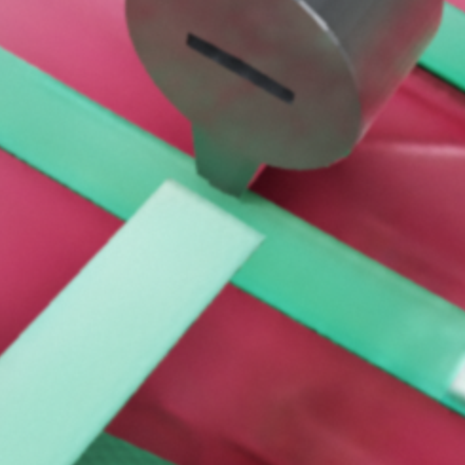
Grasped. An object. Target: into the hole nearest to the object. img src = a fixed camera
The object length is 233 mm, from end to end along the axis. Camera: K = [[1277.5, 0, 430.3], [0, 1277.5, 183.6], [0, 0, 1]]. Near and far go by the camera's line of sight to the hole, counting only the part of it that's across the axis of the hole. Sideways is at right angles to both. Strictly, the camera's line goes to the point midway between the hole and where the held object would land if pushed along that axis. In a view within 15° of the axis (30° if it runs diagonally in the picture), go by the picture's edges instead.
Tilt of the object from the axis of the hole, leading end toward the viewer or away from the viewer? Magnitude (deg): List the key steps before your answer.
Leading end at (217, 207)
30 mm back along its center line: (82, 359)
If it were straight, that would be at (86, 372)
The difference has a component of 7.0 px toward the viewer
At about 3.09 px/mm, that's 7.0 / 3.09 = 2.3 mm
Its back end leans asin(2.3 / 30) = 4° that way, so its leading end points away from the viewer
=> away, 4°

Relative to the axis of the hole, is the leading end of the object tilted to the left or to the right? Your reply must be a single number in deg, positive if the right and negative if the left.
3
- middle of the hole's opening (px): (240, 67)
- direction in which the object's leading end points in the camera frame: [0.44, -0.61, 0.66]
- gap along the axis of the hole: 21.8 mm
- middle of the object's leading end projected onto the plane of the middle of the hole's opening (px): (296, 108)
